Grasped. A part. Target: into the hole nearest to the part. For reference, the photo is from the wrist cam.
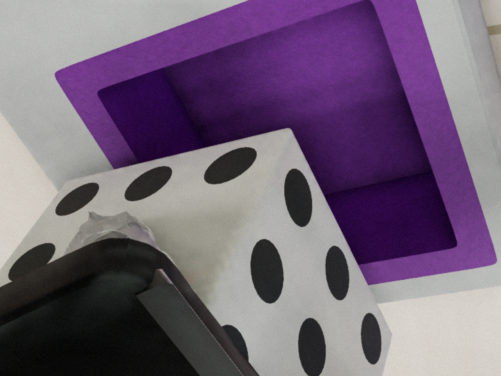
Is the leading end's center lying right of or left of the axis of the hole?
left

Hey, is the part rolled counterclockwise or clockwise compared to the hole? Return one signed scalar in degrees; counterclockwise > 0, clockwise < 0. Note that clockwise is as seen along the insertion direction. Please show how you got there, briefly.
Across its leading end, its midline runs from (167, 154) to (282, 341)
Matched to the hole, that would run from (170, 153) to (279, 341)
So it's rolled about 2° counterclockwise
Final answer: +2

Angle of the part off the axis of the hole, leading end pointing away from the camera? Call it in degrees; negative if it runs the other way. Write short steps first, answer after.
Leading end at (229, 256)
10 mm back along its center line: (214, 288)
If it were straight, that would be at (219, 288)
The difference has a component of 1.6 px away from the camera
At about 3.15 px/mm, that's 1.6 / 3.15 = 0.5 mm
Its tail end leans asin(0.5 / 10) = 3° that way, so its leading end points toward the camera
Final answer: -3

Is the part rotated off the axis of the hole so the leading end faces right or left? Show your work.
Leading end at (229, 256)
10 mm back along its center line: (214, 288)
If it were straight, that would be at (219, 288)
The difference has a component of 4.7 px left
At about 4.73 px/mm, that's 4.7 / 4.73 = 1.0 mm
Its tail end leans asin(1.0 / 10) = 6° that way, so its leading end points right
Final answer: right

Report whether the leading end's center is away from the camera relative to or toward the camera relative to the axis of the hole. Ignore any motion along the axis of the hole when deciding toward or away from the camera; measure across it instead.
away

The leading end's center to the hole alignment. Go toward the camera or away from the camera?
toward
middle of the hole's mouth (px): (280, 170)
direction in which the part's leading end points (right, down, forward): [0.33, -0.68, 0.65]
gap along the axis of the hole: 12.5 mm
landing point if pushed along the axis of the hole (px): (241, 219)
